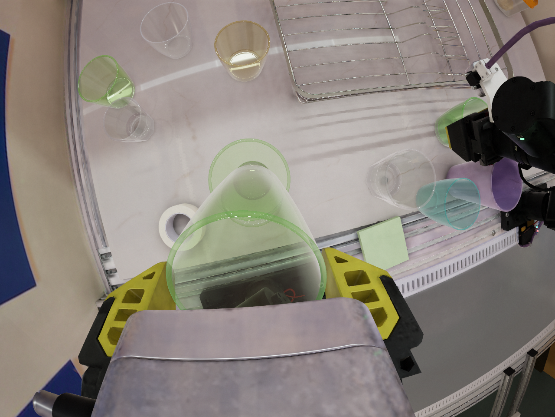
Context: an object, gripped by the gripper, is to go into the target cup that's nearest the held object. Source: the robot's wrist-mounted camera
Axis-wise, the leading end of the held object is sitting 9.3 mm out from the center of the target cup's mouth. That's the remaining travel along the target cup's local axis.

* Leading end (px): (252, 194)
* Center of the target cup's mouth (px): (249, 179)
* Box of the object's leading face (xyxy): [221, 164, 283, 222]
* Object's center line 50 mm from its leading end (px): (250, 215)
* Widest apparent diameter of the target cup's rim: 78 px
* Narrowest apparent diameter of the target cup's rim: 76 px
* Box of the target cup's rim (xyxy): [210, 140, 288, 218]
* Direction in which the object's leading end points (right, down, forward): [-0.06, -0.38, 0.92]
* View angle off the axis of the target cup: 2°
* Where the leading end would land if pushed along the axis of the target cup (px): (252, 194)

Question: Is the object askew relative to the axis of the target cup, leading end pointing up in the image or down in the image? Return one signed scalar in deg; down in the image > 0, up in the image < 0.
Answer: -17

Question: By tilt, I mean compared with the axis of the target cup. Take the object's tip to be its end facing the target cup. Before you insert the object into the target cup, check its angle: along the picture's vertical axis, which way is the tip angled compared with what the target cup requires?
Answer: Up

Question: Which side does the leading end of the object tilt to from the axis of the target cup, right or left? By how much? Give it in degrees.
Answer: 0°

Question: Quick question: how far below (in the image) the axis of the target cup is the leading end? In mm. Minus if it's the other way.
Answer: 14.9

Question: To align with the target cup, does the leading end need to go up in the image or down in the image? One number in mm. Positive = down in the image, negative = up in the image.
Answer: -14.9
